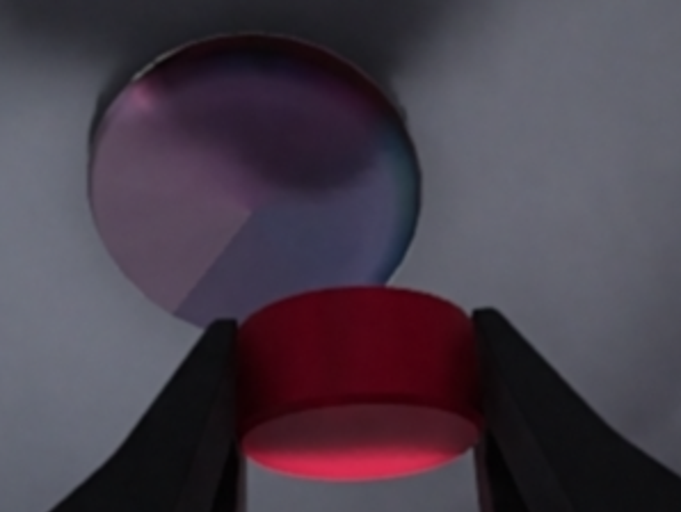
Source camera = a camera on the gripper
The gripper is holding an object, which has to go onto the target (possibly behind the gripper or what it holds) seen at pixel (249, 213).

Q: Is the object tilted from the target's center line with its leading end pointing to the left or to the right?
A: Left

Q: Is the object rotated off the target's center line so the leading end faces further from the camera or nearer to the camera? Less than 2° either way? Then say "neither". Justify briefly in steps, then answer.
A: Leading end at (355, 342)
10 mm back along its center line: (358, 415)
If it were straight, that would be at (358, 393)
The difference has a component of 28.5 px further from the camera
At about 6.23 px/mm, that's 28.5 / 6.23 = 4.6 mm
Its back end leans asin(4.6 / 10) = 27° that way, so its leading end points nearer to the camera
So: Nearer

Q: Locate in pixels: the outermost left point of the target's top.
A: (91, 202)

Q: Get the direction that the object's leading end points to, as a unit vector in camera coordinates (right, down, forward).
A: [-0.03, -0.72, 0.69]

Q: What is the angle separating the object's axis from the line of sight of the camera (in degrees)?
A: 65°

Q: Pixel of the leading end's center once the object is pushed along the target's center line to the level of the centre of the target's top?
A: (348, 213)
